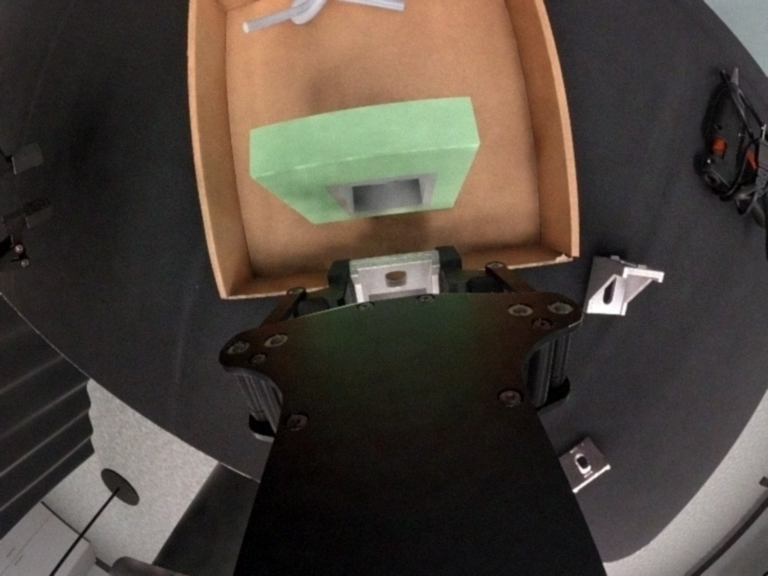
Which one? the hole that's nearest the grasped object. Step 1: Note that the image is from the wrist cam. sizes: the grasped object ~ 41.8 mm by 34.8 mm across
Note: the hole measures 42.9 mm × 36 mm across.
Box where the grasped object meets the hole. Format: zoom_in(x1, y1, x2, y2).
zoom_in(290, 120, 490, 320)
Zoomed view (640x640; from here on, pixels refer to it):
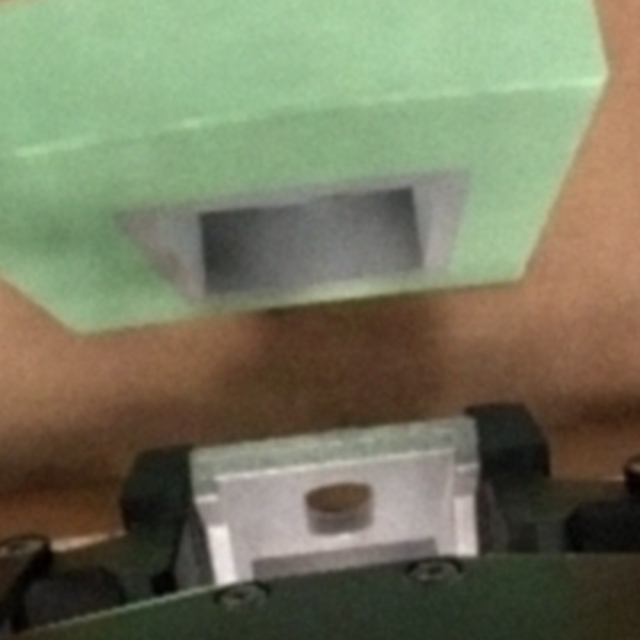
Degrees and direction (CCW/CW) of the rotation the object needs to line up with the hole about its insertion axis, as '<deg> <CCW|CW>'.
2.3 CCW
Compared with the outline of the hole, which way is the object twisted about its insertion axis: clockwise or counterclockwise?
It's twisted clockwise.
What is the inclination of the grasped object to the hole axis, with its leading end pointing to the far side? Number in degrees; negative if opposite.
15.4
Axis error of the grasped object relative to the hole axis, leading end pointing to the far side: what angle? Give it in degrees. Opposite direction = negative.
15.4
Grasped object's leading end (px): (335, 476)
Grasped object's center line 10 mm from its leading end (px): (343, 545)
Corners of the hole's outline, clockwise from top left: (150, 219), (437, 183), (427, 271), (205, 298)
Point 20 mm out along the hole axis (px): (321, 384)
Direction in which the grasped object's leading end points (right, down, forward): [-0.11, -0.95, 0.30]
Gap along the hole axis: 32.9 mm
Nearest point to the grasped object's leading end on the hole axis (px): (331, 476)
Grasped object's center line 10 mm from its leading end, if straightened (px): (343, 548)
